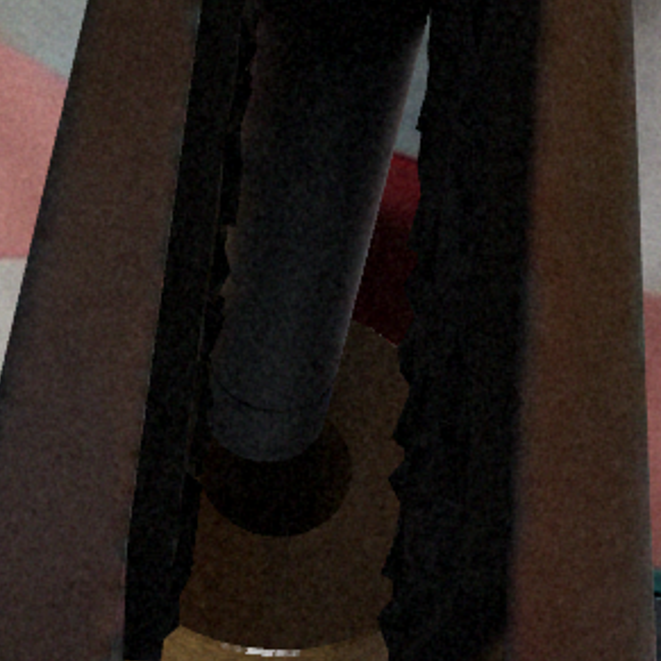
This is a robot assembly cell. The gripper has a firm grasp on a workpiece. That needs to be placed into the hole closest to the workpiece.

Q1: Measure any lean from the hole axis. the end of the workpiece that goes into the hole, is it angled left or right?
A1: right
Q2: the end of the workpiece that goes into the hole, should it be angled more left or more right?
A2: left
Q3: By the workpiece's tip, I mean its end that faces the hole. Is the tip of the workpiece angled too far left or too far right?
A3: Too far right
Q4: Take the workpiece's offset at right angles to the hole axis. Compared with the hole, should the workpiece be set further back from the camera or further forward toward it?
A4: Further forward
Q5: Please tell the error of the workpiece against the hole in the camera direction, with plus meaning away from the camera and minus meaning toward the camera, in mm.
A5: +1.5 mm
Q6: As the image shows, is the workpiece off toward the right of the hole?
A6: No
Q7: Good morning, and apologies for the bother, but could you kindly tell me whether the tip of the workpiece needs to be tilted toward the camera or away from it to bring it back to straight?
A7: Away
